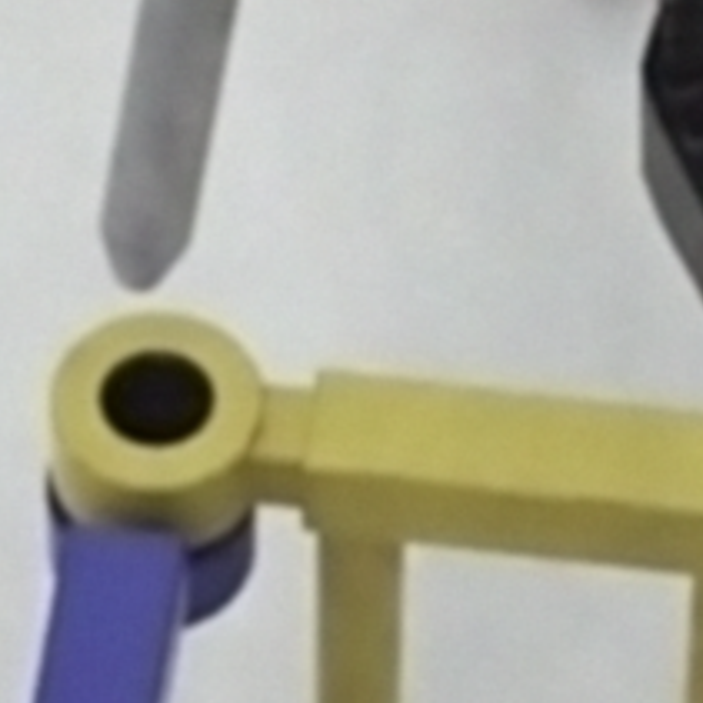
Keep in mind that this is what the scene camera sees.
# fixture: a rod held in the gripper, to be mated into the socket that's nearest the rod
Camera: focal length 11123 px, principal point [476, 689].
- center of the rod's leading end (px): [137, 270]
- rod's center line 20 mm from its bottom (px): [171, 94]
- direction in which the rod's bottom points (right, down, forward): [-0.13, 0.51, 0.85]
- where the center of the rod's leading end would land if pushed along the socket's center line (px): [141, 504]

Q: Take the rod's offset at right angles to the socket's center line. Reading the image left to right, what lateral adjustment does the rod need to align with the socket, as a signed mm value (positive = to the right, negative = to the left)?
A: +1.1 mm

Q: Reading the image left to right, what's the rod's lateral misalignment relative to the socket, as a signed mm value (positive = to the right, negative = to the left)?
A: -1.1 mm

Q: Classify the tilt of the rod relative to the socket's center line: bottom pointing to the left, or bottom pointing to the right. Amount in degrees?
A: 6° left

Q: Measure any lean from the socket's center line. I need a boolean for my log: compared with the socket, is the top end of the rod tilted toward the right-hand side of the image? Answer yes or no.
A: yes

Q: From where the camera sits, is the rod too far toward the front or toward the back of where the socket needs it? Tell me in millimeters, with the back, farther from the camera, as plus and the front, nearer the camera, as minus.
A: -8.1 mm

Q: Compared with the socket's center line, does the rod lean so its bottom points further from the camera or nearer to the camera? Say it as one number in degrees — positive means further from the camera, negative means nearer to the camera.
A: 1
